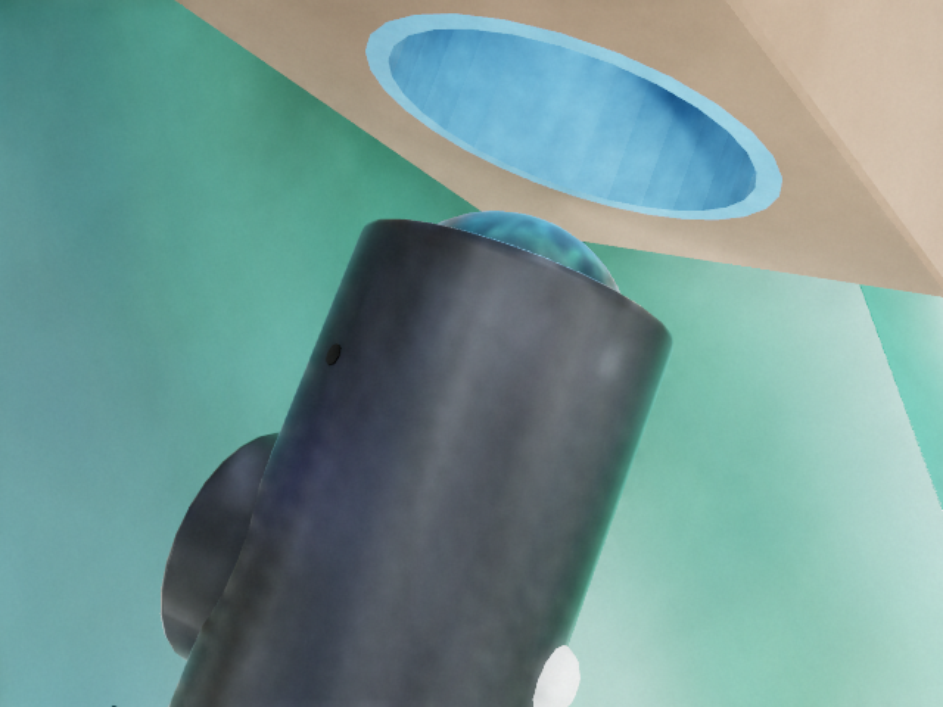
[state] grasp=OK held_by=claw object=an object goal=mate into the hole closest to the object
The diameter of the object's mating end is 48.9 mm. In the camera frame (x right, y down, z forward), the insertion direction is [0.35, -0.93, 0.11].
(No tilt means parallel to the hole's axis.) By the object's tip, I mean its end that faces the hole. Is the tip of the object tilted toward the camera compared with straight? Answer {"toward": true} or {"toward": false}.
{"toward": false}

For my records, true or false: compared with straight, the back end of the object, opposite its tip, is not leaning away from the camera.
True
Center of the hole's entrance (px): (568, 130)

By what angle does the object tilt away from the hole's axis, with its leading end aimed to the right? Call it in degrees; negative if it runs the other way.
+1

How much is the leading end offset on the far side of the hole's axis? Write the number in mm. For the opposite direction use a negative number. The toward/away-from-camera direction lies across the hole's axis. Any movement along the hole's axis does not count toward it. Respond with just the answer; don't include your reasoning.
+11

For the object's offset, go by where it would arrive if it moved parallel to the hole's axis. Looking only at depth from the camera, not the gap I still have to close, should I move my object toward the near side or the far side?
Toward the near side.
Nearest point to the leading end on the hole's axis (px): (540, 204)
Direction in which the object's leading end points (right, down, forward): [0.35, -0.93, 0.13]
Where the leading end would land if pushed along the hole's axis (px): (566, 156)
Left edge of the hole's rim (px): (388, 65)
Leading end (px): (541, 225)
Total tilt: 2°
